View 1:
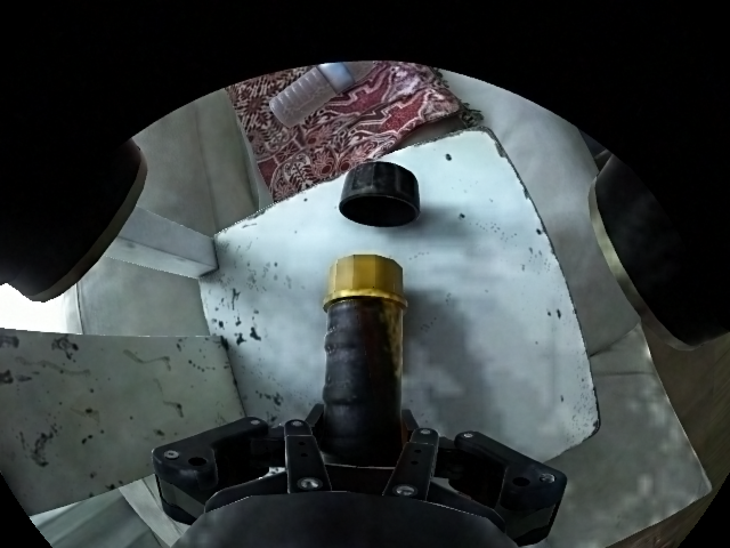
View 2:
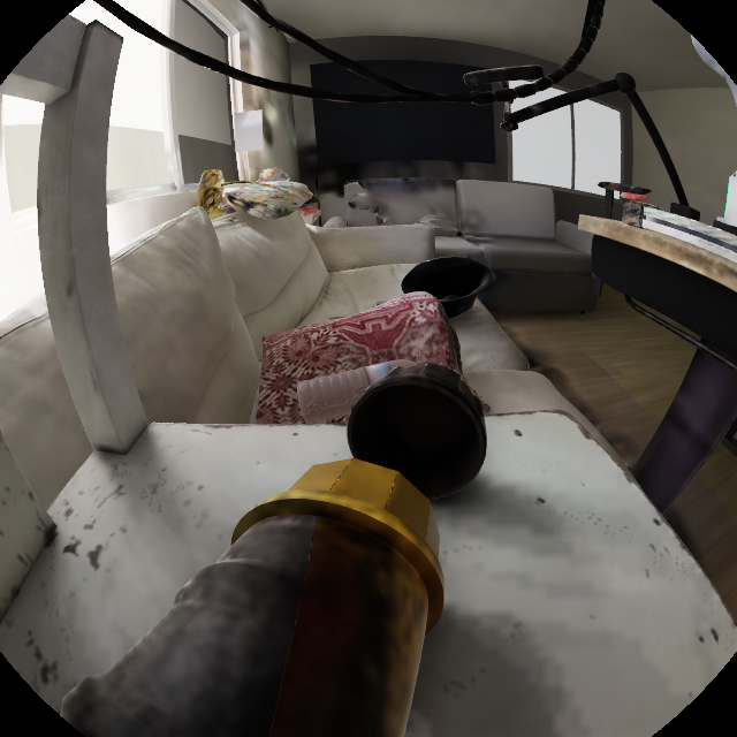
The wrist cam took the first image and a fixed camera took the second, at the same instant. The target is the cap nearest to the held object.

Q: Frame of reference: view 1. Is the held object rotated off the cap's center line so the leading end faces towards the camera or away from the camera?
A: away
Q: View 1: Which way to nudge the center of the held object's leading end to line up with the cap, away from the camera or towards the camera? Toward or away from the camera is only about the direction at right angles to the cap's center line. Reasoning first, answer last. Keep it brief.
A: View 1: leading end at [366, 271], cap at [379, 212]
View 2: leading end at [357, 530], cap at [412, 445]
Let g be the gap along the axis, d the offset away from view 1's camera, and s the offset to the right in view 1
s ≈ -4.8 mm
In view 1 it looks 37.5 mm out along the axis: 0.92 g + 0.4 d + 0.01 s = 37.5
In view 2 it looks 28.8 mm out along the axis: 0.58 g + 0.81 d - 0.04 s = 28.8
Solving: g = 37.0 mm, d = 8.8 mm
So: towards
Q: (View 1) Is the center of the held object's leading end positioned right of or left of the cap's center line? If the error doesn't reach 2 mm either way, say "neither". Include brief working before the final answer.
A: Leading end at [366, 271], cap at [379, 212]
Gap along the axis ≈ 37.2 mm
Pushed straight in, it lands at [371, 217]
Its miss has a component of 7.4 px left
Scale that way ≈ 1.54 px/mm
Offset = 7.4 / 1.54 = 4.8 mm
So: left
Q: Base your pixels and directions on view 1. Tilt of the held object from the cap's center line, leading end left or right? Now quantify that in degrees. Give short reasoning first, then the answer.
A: Leading end at [366, 271]
50 mm back along its center line: [364, 350]
If it were straight, that would be at [359, 351]
The difference has a component of 5.2 px right
At about 1.69 px/mm, that's 5.2 / 1.69 = 3.1 mm
Its rear end leans asin(3.1 / 50) = 4° that way, so its leading end points left
So: left, 4°
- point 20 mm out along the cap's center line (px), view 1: [376, 242]
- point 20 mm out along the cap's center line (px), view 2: [397, 480]
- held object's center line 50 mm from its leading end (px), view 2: [284, 677]
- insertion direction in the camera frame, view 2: [0.34, -0.33, 0.88]
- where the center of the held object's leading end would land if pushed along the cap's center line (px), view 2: [394, 458]
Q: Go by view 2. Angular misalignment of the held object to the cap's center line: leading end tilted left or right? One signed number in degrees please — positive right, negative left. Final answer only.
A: -2
